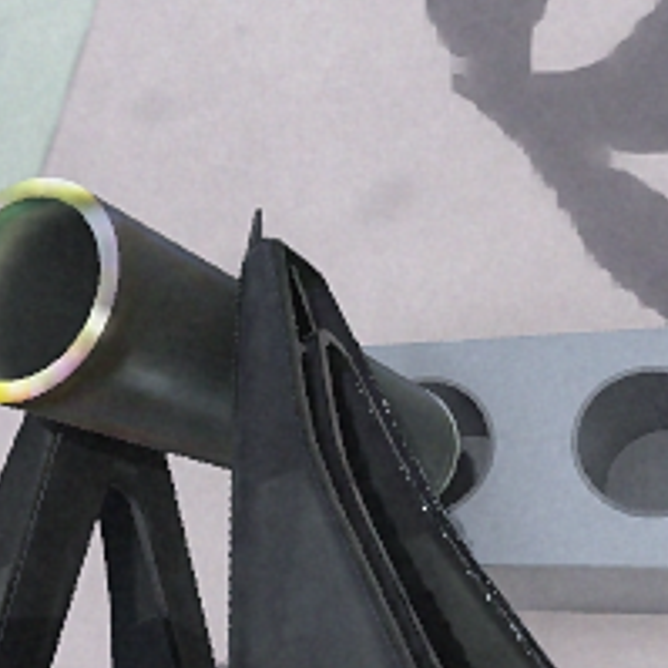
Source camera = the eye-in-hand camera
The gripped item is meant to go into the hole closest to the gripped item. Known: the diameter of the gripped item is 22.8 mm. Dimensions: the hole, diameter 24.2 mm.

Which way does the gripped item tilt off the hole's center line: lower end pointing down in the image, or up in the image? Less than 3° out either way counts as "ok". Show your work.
Lower end at (396, 448)
50 mm back along its center line: (258, 389)
If it were straight, that would be at (284, 341)
The difference has a component of 42.9 px down in the image
At about 6.86 px/mm, that's 42.9 / 6.86 = 6.3 mm
Its back end leans asin(6.3 / 50) = 7° that way, so its lower end points up in the image
Answer: Up
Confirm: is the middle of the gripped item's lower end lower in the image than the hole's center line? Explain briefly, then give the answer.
Lower end at (396, 448), hole at (422, 446)
Gap along the axis ≈ 6.5 mm
Pushed straight in, it lands at (407, 459)
Its miss has a component of 11.1 px down in the image
Scale that way ≈ 5.41 px/mm
Offset = 11.1 / 5.41 = 2.1 mm
Answer: Yes
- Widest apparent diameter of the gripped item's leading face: 133 px
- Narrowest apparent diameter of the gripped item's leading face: 121 px
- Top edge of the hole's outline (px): (420, 382)
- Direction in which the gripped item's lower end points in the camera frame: [0.42, 0.26, 0.87]
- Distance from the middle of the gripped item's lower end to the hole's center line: 3.6 mm
